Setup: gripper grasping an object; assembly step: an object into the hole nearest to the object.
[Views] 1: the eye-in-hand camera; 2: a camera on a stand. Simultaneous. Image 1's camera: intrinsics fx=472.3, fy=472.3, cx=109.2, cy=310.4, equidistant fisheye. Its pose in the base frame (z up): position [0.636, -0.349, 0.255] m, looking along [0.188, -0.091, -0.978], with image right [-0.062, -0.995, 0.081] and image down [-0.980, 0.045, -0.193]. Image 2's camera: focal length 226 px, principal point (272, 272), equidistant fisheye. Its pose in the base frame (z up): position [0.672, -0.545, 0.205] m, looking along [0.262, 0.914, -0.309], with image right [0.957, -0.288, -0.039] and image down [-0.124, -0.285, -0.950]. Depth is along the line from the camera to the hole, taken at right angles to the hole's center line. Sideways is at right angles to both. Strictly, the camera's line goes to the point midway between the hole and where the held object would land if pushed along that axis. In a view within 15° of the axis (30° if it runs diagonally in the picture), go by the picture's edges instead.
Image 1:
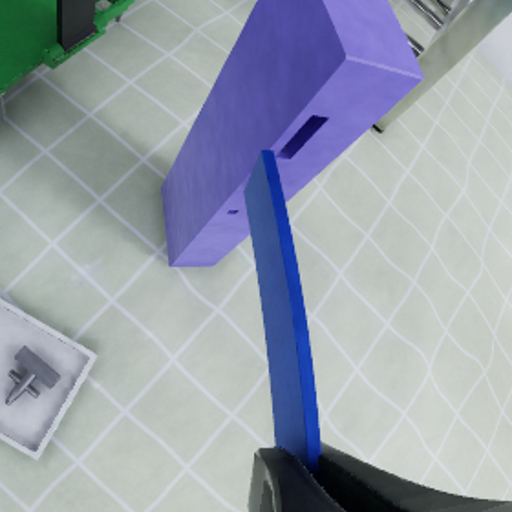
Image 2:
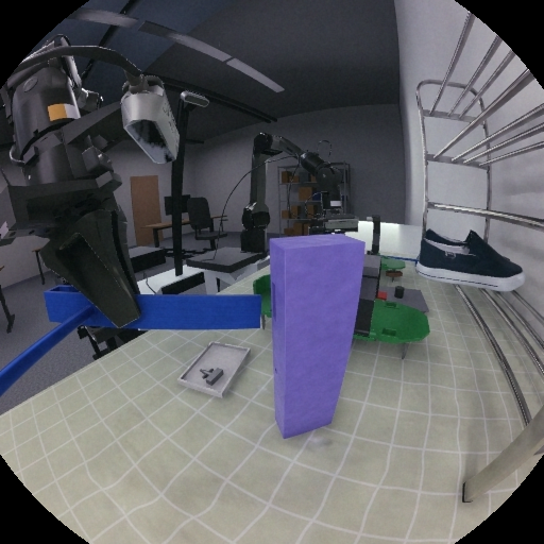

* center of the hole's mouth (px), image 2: (274, 302)
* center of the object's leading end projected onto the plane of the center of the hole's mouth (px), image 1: (253, 153)
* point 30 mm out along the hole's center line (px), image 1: (320, 229)
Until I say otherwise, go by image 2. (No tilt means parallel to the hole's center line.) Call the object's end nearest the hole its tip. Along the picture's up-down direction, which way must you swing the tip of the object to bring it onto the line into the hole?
Upward
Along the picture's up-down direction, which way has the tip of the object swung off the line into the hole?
Downward
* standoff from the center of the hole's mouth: 7 mm
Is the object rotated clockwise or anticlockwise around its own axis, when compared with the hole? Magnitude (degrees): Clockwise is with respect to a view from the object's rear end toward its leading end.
7.9° anticlockwise
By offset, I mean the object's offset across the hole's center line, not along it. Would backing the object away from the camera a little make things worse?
Yes
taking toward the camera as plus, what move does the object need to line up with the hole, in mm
+16 mm
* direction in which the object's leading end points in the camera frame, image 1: [-0.03, -0.95, 0.31]
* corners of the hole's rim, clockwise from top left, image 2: (272, 281), (275, 285), (276, 322), (273, 317)
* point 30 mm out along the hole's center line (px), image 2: (227, 309)
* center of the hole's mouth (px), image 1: (300, 138)
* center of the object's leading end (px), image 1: (257, 172)
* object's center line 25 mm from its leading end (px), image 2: (224, 312)
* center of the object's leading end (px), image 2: (260, 311)
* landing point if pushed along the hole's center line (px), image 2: (269, 310)
